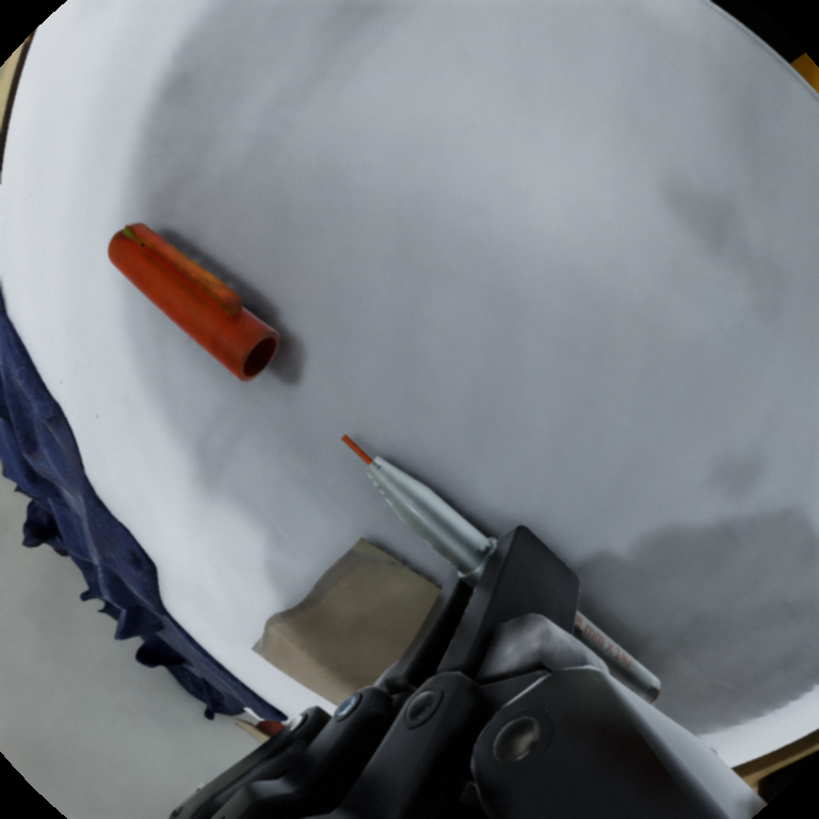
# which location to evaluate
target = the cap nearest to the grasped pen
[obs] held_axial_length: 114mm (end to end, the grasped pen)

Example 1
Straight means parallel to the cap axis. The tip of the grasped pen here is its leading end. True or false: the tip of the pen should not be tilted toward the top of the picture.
True
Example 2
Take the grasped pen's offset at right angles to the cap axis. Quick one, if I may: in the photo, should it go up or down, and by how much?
Up, 3 mm
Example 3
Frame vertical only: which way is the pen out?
Toward the bottom
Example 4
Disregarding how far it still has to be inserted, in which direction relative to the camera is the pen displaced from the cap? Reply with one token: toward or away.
away
